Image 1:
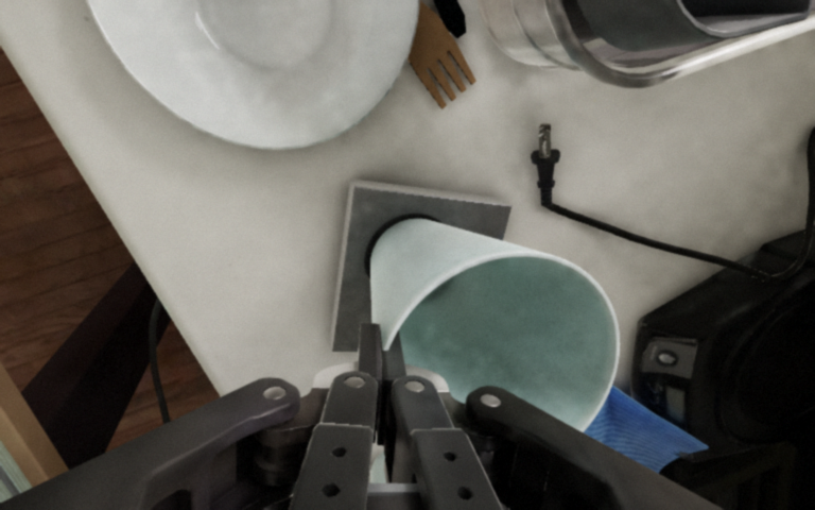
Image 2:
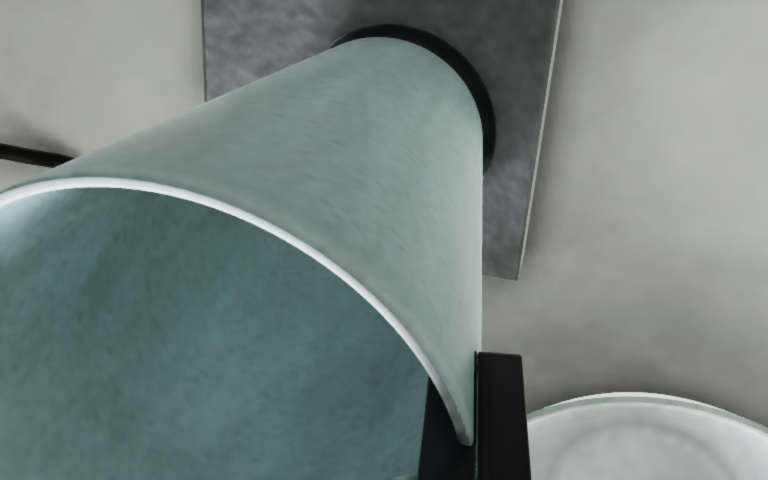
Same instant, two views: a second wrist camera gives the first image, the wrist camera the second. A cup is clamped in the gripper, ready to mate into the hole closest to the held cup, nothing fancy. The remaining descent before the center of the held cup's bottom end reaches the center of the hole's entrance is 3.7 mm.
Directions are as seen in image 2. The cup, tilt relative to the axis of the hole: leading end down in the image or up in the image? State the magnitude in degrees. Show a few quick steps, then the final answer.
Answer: Leading end at (385, 132)
50 mm back along its center line: (334, 210)
If it were straight, that would be at (330, 194)
The difference has a component of 16.3 px down in the image
At about 4.02 px/mm, that's 16.3 / 4.02 = 4.1 mm
Its back end leans asin(4.1 / 50) = 5° that way, so its leading end points up in the image
Answer: up, 5 degrees
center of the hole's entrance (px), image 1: (411, 259)
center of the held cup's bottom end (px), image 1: (414, 261)
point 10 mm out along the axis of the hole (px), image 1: (415, 265)
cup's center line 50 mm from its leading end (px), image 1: (437, 291)
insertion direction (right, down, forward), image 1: [-0.23, -0.36, 0.90]
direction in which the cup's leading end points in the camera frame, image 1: [-0.22, -0.29, 0.93]
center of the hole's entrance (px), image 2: (392, 130)
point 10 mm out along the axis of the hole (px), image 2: (383, 140)
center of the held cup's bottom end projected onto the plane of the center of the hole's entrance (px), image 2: (389, 129)
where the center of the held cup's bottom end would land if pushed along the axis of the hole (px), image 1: (413, 259)

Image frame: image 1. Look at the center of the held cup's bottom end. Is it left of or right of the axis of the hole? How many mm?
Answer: right, 0.9 mm
